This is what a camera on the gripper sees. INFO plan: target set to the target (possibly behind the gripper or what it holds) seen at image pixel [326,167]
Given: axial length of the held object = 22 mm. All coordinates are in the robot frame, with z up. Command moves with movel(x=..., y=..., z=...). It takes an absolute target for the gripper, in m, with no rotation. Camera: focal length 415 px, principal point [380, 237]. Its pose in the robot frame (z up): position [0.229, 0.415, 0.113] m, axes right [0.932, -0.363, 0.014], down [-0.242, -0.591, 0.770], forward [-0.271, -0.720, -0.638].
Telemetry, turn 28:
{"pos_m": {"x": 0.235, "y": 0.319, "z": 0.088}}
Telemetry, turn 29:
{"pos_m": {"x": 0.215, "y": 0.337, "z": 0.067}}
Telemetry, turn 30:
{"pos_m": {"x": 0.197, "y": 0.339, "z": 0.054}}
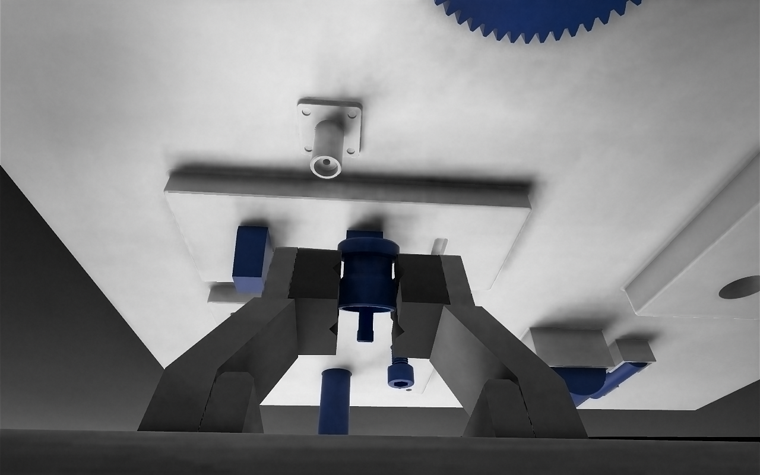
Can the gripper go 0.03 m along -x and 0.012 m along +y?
movel(x=0.167, y=0.351, z=0.054)
